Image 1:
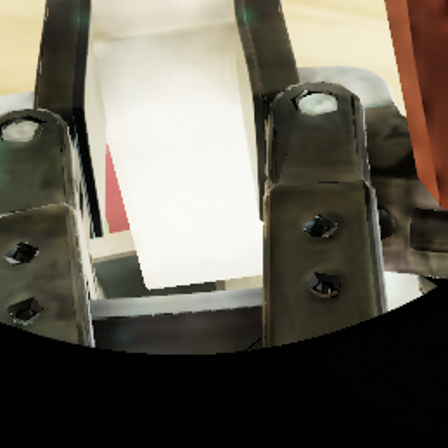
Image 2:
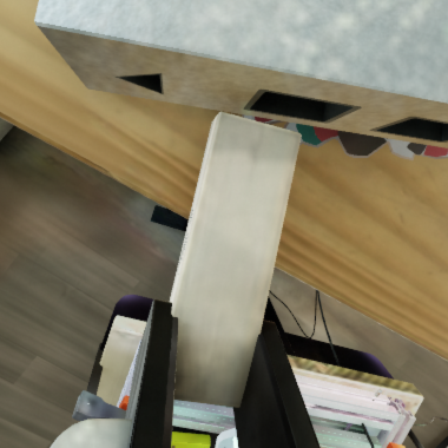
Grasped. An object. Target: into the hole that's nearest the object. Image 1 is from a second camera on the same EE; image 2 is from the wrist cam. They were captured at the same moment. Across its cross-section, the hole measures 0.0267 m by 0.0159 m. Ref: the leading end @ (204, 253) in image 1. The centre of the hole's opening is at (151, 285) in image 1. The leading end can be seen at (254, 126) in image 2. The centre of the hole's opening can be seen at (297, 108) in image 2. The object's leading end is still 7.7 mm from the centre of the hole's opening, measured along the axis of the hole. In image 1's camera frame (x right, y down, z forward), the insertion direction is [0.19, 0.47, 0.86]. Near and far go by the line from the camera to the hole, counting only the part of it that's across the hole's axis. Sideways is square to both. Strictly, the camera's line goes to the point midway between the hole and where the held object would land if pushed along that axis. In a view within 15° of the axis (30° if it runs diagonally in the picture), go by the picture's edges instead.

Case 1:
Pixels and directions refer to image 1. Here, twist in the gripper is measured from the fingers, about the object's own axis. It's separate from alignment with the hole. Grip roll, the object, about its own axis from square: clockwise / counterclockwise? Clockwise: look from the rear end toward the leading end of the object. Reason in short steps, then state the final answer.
Across its leading end, its midline runs from (144, 261) to (264, 245)
Square in the fingers, that would run from (143, 260) to (264, 247)
So it's rolled about 2° counterclockwise
Answer: Counterclockwise

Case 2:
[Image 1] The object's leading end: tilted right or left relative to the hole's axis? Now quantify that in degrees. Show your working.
Leading end at (204, 253)
50 mm back along its center line: (177, 101)
If it were straight, that would be at (149, 119)
The difference has a component of 33.3 px right
At about 5.96 px/mm, that's 33.3 / 5.96 = 5.6 mm
Its rear end leans asin(5.6 / 50) = 6° that way, so its leading end points left
Answer: Left, 6 degrees

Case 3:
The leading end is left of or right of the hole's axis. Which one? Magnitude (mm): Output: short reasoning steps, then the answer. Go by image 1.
Leading end at (204, 253), hole at (151, 285)
Gap along the axis ≈ 7.7 mm
Pushed straight in, it lands at (211, 270)
Its miss has a component of 60.5 px right
Scale that way ≈ 4.8 px/mm
Offset = 60.5 / 4.8 = 12.6 mm
Answer: Right, 12.6 mm

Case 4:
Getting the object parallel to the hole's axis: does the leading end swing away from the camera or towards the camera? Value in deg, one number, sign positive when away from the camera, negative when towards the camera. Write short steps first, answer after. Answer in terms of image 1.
If it were straight, the object would be seen about 29° from end-on
It's seen about 31° from end-on
Its rear end leans 31 - 29 = 2° away from the camera, so its leading end points towards the camera
Answer: 2
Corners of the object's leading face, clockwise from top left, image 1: (141, 233), (260, 217), (269, 275), (146, 291)
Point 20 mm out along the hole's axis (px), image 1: (128, 241)
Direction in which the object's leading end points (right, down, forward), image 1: [0.09, 0.54, 0.84]
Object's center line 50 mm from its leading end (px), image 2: (217, 293)
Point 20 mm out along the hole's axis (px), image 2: (292, 172)
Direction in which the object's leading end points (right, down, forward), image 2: [0.23, -0.97, 0.08]
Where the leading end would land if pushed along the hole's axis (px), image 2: (257, 102)

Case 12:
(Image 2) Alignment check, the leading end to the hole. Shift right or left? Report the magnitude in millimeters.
Right, 12.3 mm

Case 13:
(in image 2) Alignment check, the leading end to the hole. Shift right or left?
Right

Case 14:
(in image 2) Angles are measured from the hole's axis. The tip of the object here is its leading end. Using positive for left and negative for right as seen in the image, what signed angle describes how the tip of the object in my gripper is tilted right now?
-7°

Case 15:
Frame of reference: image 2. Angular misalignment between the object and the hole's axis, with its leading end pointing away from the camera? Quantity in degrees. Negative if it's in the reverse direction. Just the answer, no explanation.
-1
